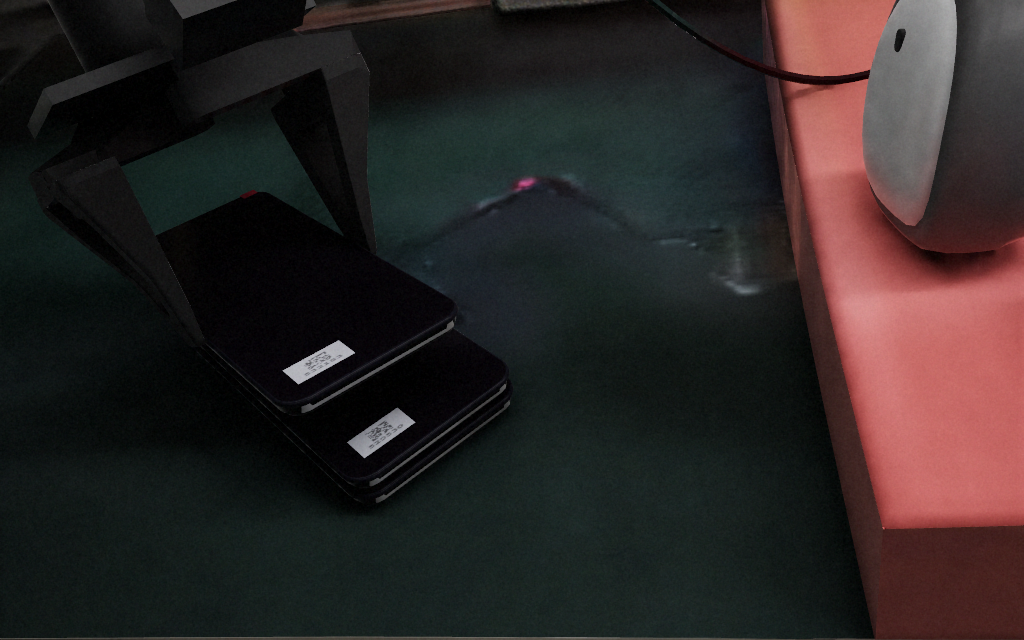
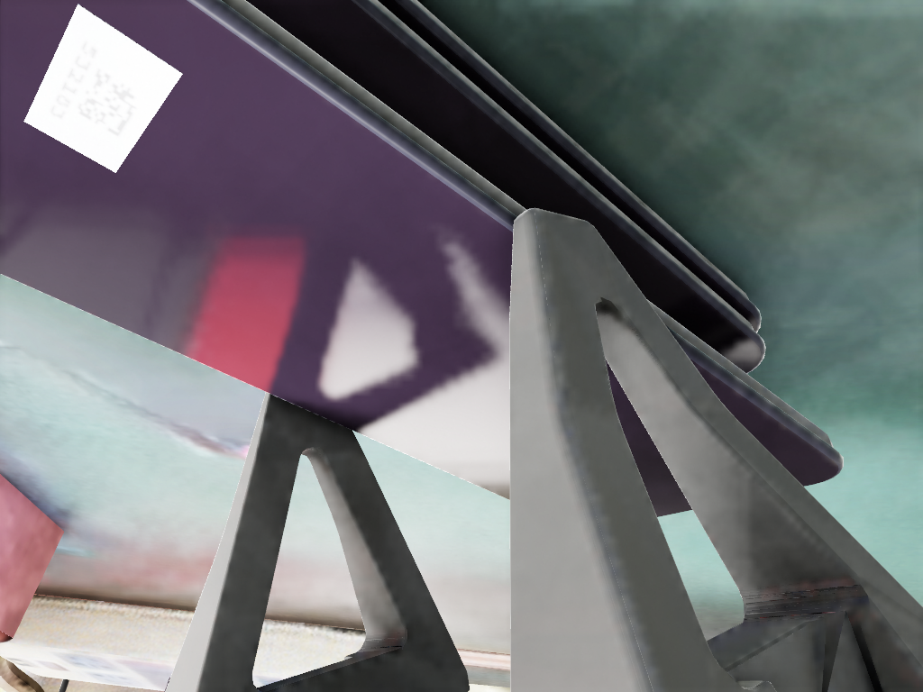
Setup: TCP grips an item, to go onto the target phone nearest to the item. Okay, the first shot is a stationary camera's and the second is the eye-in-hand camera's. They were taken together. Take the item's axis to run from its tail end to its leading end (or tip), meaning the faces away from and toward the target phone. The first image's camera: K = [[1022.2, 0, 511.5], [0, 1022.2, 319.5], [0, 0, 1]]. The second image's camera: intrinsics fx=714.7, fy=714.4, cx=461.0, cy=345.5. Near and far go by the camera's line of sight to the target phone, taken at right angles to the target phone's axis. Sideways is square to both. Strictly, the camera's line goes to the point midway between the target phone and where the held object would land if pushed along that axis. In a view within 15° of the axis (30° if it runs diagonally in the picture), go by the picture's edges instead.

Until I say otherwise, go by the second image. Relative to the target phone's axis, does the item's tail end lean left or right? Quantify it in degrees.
right, 1°

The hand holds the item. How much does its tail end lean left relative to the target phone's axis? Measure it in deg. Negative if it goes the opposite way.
-1

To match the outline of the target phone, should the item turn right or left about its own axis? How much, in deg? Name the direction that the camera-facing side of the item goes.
left, 1°

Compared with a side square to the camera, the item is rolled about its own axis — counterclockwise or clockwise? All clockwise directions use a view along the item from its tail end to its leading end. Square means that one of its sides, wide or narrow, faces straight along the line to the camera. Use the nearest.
clockwise

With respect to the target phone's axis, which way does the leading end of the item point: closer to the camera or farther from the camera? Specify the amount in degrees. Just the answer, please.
closer, 6°

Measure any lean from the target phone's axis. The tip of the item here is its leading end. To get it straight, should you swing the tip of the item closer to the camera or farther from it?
farther

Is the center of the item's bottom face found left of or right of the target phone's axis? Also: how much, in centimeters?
right, 1.30 cm

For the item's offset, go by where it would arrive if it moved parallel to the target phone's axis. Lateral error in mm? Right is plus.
13.0 mm
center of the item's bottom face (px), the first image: [276, 295]
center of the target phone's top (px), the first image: [321, 333]
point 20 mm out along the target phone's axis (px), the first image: [306, 296]
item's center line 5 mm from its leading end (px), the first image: [273, 285]
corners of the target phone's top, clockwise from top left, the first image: [156, 304], [296, 222], [520, 369], [355, 489]
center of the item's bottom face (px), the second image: [447, 332]
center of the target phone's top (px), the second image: [398, 248]
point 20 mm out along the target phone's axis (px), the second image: [381, 320]
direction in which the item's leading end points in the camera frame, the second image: [0.12, -0.84, 0.53]
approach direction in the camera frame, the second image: [0.11, -0.78, 0.61]
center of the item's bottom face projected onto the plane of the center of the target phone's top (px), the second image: [459, 256]
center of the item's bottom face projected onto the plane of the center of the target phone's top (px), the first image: [292, 333]

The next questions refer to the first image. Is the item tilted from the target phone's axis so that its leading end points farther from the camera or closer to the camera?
closer

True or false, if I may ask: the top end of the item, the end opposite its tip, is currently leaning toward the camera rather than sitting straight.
False

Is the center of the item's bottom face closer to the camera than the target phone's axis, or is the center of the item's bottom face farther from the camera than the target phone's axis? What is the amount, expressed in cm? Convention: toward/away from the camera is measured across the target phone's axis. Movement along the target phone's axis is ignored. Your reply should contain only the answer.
farther, 0.74 cm

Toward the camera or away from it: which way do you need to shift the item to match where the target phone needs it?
Toward

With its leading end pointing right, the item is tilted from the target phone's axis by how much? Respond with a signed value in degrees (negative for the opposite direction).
-3
